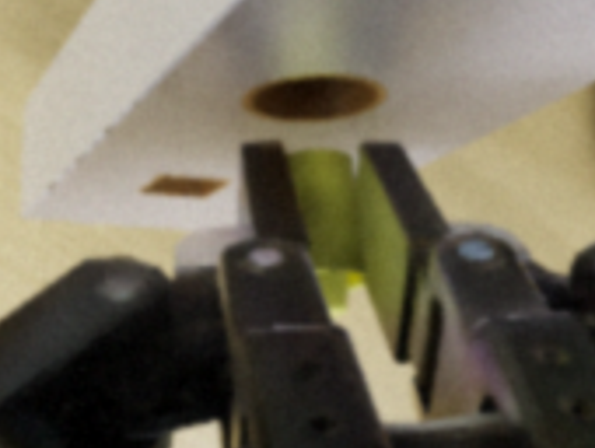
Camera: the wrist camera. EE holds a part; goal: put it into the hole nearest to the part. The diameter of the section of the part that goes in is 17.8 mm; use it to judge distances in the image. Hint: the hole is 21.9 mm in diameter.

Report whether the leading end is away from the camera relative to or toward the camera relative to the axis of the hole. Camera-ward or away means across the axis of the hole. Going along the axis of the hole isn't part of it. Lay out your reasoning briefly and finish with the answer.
Leading end at (313, 163), hole at (314, 99)
Gap along the axis ≈ 7.0 mm
Pushed straight in, it lands at (311, 127)
Its miss has a component of 26.8 px away from the camera
Scale that way ≈ 1.77 px/mm
Offset = 26.8 / 1.77 = 15.1 mm
Final answer: Away
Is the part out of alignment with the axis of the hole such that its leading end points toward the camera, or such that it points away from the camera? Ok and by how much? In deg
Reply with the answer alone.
Away, 5°
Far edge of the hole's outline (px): (315, 119)
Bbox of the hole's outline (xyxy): [250, 77, 378, 120]
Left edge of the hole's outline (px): (250, 104)
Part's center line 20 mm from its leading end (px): (320, 269)
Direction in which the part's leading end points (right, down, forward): [-0.01, -0.89, 0.45]
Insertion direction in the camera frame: [-0.01, -0.93, 0.36]
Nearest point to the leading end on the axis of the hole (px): (316, 139)
